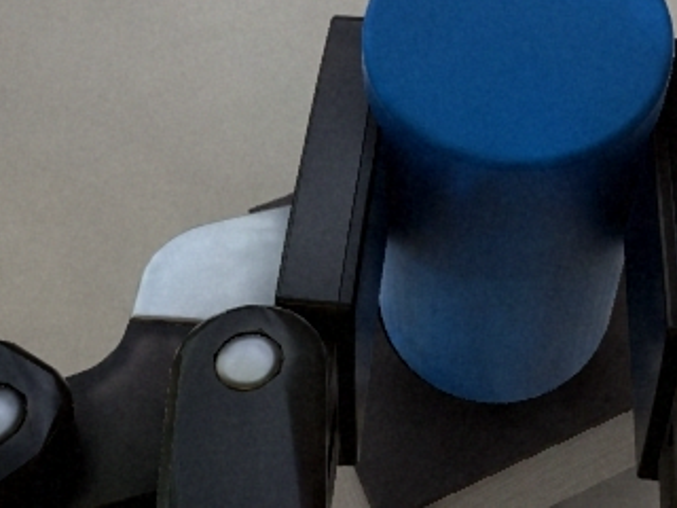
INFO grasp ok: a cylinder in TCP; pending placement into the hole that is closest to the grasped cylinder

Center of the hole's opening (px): (491, 289)
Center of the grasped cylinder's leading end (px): (495, 291)
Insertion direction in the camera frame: [-0.10, 0.61, 0.79]
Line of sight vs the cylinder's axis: 23°
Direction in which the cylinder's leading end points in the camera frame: [-0.02, 0.62, 0.78]
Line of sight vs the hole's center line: 23°
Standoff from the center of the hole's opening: 9.0 mm
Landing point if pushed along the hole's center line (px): (488, 318)
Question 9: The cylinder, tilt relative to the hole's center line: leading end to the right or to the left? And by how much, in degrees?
Right, 4°
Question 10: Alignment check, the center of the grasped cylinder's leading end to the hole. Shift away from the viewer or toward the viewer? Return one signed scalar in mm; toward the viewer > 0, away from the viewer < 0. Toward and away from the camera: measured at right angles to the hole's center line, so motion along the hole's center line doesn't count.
-3.9
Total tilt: 4°
